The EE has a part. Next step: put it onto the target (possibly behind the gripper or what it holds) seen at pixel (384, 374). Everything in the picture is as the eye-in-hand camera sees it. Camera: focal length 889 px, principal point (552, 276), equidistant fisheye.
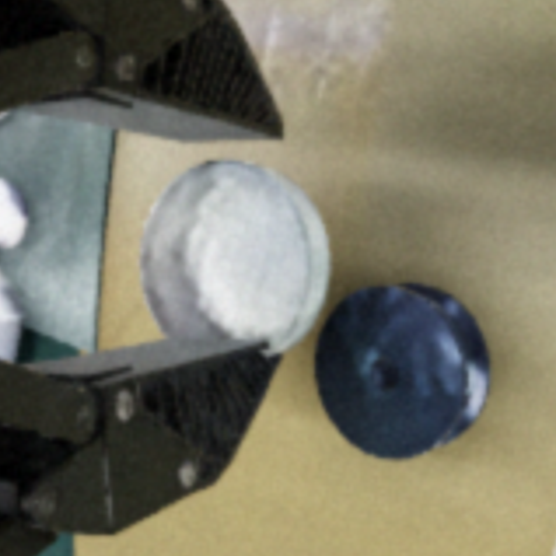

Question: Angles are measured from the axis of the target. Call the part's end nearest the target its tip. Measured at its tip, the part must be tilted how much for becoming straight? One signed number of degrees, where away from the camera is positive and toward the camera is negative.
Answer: -10.0°
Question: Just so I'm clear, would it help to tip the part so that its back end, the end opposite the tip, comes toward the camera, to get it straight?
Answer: No
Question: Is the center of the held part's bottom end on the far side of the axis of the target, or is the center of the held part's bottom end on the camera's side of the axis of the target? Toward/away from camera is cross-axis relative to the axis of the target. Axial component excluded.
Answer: Far side
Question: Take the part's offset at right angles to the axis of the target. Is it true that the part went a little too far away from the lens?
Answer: Yes
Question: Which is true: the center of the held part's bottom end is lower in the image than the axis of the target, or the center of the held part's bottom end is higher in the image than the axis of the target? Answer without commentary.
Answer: Higher
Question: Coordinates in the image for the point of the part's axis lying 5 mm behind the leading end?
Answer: (228, 264)
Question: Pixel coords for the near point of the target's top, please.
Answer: (462, 366)
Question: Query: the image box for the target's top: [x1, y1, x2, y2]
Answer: [314, 286, 463, 460]
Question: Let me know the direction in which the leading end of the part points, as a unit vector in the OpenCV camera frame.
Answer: [0.20, -0.05, 0.98]
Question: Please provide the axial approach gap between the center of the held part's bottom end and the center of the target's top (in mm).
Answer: 16.7 mm
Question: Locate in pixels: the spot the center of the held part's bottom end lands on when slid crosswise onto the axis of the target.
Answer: (343, 385)
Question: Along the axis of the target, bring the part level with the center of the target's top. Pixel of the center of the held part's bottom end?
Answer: (285, 261)
